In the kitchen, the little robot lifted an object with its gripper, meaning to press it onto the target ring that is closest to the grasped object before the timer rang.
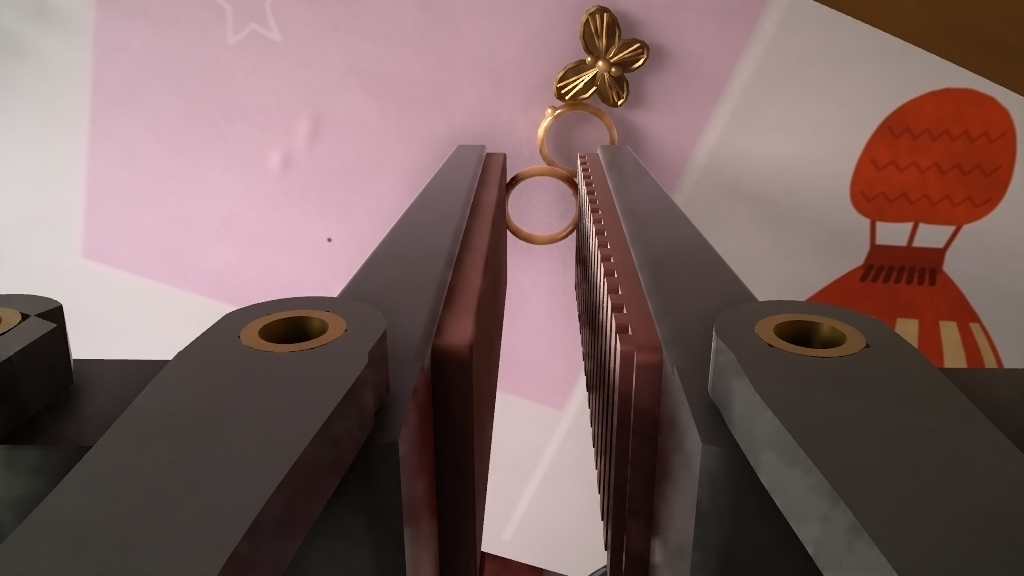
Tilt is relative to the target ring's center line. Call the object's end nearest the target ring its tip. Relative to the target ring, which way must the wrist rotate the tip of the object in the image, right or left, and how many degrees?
Right, 3 degrees
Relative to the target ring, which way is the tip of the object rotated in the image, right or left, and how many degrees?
Left, 3 degrees
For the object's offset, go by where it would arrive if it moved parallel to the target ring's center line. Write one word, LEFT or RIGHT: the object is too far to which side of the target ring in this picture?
LEFT
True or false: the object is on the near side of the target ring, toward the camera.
False
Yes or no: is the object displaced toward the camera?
No
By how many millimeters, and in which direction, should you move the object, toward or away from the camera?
5.3 mm toward the camera
